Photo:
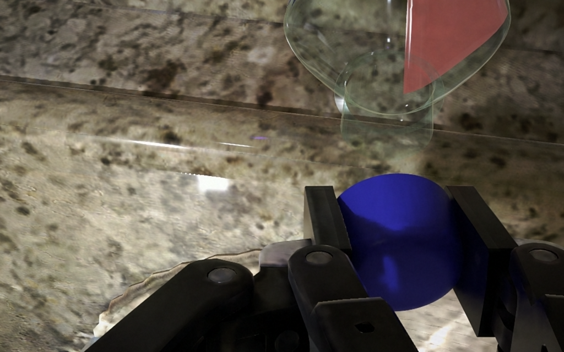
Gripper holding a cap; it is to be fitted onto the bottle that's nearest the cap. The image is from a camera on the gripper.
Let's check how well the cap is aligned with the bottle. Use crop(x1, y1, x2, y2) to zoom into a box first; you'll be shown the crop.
crop(294, 30, 564, 300)
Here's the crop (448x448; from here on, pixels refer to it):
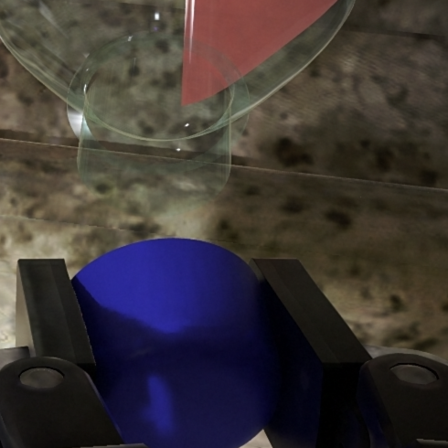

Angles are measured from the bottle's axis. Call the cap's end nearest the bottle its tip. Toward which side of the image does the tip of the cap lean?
Left

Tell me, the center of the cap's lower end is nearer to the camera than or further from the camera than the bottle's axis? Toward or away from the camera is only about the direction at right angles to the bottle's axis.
further

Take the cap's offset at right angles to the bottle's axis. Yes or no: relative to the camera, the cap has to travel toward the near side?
Yes

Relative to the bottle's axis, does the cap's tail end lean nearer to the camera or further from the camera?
nearer

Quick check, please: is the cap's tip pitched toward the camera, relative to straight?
No

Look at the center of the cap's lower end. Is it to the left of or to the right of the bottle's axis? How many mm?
right, 2 mm

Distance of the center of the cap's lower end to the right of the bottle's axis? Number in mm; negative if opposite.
2

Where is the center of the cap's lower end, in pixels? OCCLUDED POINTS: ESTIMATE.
(157, 310)

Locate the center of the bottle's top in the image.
(153, 165)

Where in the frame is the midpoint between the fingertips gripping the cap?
(151, 314)

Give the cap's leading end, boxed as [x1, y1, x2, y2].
[55, 236, 260, 375]

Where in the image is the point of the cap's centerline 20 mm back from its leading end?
(178, 416)

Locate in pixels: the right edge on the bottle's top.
(231, 168)

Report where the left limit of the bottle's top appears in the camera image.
(76, 161)

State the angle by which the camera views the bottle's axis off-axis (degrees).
44°

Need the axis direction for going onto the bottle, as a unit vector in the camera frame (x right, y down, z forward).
[0.15, -0.75, 0.65]

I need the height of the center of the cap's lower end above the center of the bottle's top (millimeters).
28 mm

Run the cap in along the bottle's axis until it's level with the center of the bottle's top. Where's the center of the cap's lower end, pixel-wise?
(165, 179)

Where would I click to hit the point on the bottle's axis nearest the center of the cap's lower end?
(144, 296)
